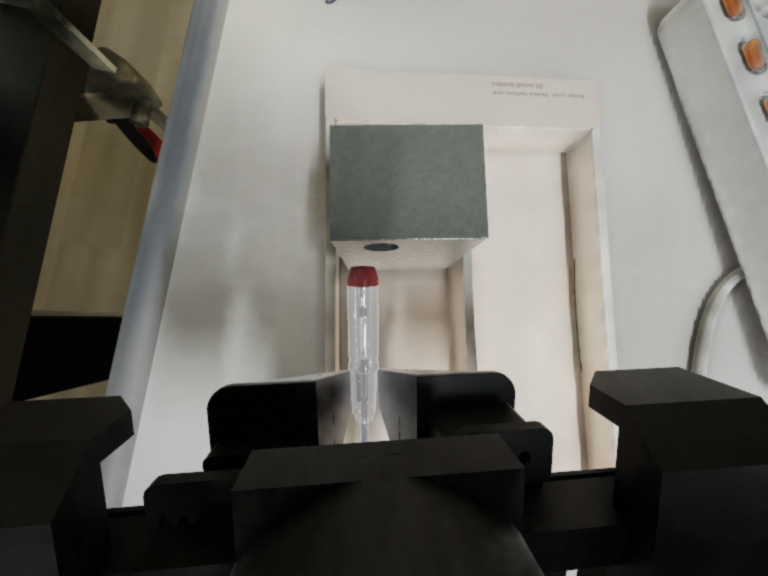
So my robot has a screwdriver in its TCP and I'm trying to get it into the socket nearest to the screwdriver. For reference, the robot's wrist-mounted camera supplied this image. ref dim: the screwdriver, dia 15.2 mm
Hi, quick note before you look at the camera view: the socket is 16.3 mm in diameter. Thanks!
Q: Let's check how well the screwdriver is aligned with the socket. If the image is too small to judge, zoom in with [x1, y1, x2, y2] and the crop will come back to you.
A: [280, 240, 440, 400]
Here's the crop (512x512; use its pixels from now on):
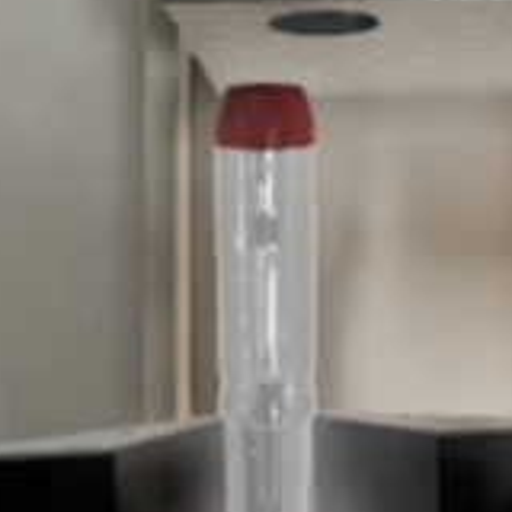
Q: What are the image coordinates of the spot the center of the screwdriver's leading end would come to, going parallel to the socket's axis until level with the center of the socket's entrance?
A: (263, 32)
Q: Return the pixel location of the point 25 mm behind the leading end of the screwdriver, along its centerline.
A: (266, 249)
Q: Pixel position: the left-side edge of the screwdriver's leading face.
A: (222, 85)
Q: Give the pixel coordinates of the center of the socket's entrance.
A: (324, 24)
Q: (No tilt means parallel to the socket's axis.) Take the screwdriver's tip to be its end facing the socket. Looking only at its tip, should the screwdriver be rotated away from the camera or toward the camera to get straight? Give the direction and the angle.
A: Away from the camera, 13°
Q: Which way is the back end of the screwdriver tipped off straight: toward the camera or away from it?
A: The back end is tipped away from the camera.
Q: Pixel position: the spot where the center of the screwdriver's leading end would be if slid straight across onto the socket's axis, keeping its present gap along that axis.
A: (325, 79)
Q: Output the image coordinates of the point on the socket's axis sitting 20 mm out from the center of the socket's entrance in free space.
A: (326, 161)
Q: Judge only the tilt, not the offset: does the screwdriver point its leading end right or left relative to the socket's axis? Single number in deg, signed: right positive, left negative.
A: 0
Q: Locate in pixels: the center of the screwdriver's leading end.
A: (264, 85)
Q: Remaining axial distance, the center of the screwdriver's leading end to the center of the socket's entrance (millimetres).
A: 8 mm
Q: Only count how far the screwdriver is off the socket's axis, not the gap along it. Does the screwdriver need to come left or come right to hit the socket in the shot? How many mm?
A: Right, 9 mm
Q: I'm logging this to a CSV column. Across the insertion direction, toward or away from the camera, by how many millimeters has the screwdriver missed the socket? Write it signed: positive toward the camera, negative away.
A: -5
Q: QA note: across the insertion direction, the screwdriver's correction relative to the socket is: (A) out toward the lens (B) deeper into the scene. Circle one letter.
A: A
